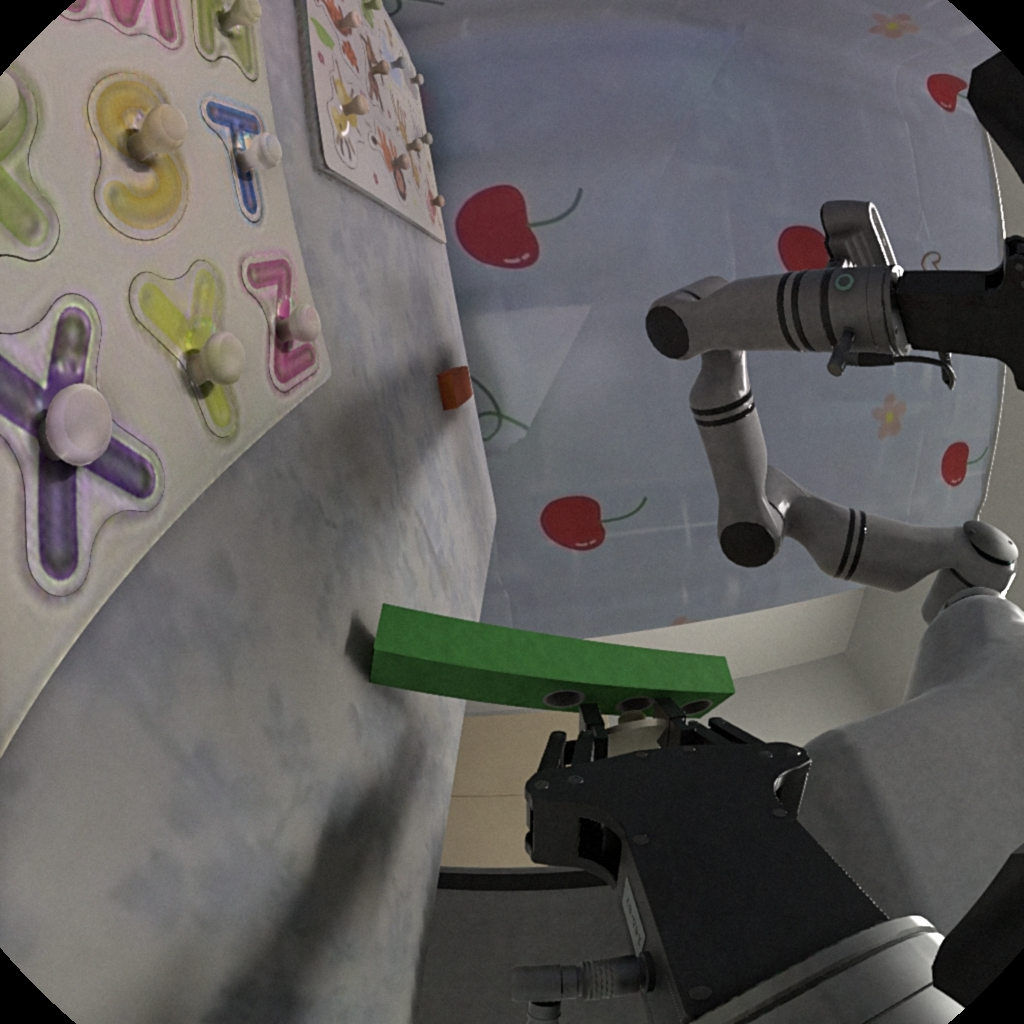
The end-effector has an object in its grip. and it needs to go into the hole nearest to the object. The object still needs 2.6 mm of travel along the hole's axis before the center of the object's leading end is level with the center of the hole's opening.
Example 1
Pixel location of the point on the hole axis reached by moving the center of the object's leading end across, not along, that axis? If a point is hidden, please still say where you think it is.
(635, 710)

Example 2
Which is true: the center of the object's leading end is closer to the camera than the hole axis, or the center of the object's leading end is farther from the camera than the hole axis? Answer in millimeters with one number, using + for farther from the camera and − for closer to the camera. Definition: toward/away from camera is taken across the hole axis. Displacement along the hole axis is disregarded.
1.9

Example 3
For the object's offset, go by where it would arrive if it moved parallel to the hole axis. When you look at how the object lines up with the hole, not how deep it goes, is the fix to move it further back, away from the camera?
No

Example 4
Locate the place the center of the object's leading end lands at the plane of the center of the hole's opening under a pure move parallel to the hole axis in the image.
(629, 707)

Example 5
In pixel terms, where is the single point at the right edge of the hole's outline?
(651, 701)

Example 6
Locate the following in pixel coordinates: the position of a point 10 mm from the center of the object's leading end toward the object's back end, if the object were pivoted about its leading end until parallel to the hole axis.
(633, 733)

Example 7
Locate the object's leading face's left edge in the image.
(618, 714)

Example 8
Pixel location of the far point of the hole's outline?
(635, 711)

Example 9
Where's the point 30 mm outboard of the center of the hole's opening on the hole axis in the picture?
(644, 768)

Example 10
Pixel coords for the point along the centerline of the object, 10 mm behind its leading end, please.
(633, 733)

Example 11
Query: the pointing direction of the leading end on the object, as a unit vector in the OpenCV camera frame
[-0.01, -0.67, 0.74]

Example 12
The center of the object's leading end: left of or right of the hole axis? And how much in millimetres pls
2.2 mm left

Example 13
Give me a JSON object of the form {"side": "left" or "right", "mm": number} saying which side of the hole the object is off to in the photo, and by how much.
{"side": "left", "mm": 2.2}

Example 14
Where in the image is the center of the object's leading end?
(630, 712)

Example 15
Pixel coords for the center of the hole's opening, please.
(634, 704)

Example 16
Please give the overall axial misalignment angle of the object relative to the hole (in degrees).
0
